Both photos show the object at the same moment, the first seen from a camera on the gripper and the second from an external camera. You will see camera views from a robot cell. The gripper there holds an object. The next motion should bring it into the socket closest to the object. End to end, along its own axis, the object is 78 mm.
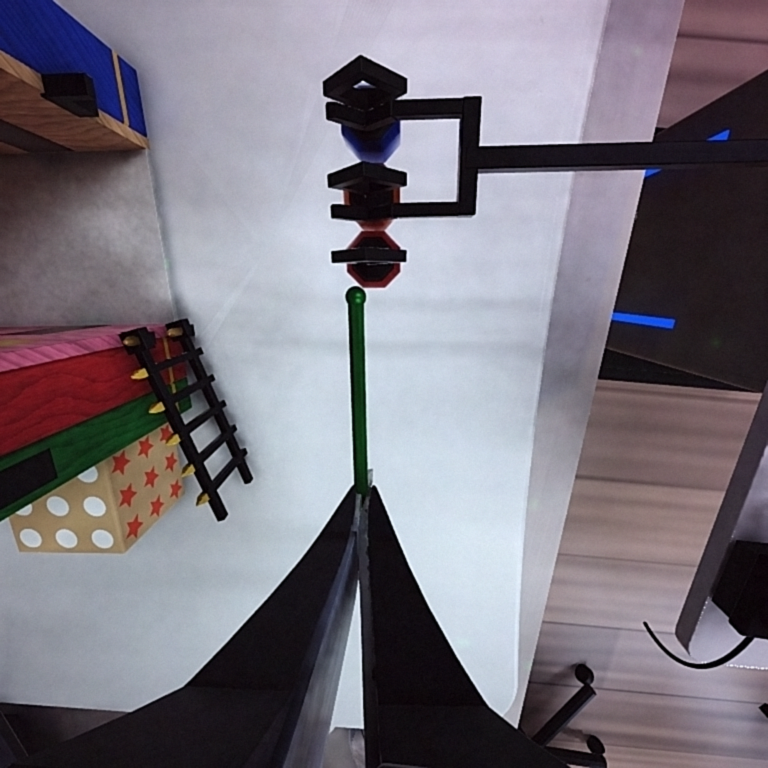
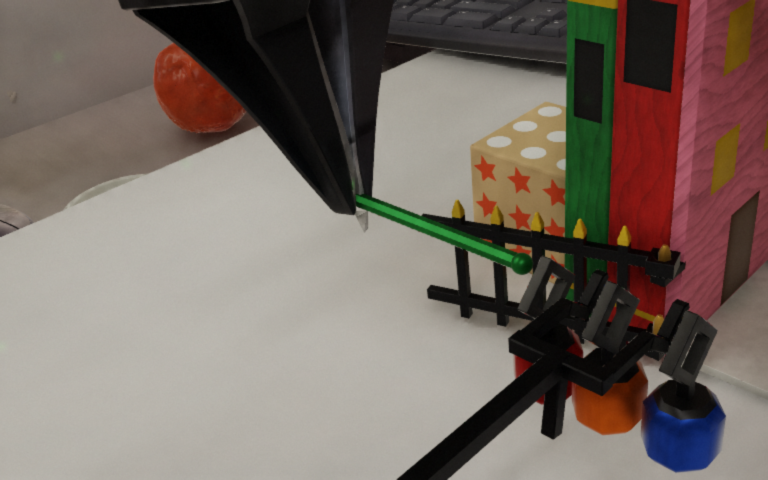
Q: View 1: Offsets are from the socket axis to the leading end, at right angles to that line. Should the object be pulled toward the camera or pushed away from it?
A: pushed
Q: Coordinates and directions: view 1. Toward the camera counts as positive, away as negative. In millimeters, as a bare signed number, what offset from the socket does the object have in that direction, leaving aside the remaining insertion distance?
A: 2.1
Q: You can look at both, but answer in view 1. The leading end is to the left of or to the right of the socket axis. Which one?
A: left
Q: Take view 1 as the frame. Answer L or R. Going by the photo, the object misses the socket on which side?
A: L
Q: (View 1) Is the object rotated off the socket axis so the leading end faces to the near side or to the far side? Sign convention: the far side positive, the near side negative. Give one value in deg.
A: 0
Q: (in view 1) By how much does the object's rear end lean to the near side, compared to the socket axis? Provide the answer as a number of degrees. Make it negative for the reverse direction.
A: 0
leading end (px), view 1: [355, 285]
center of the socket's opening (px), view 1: [367, 186]
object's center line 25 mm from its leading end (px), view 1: [358, 381]
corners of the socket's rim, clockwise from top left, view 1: [342, 187], [365, 180], [392, 186], [369, 192]
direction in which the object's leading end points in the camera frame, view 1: [-0.01, -0.96, -0.28]
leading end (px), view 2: [530, 267]
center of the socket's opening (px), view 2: [605, 315]
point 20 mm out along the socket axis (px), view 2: [532, 286]
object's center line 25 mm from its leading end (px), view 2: [452, 236]
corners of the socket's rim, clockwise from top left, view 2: [606, 293], [620, 302], [605, 337], [590, 329]
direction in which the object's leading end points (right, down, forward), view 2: [0.70, 0.30, -0.65]
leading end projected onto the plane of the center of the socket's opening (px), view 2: [614, 299]
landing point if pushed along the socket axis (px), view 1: [352, 184]
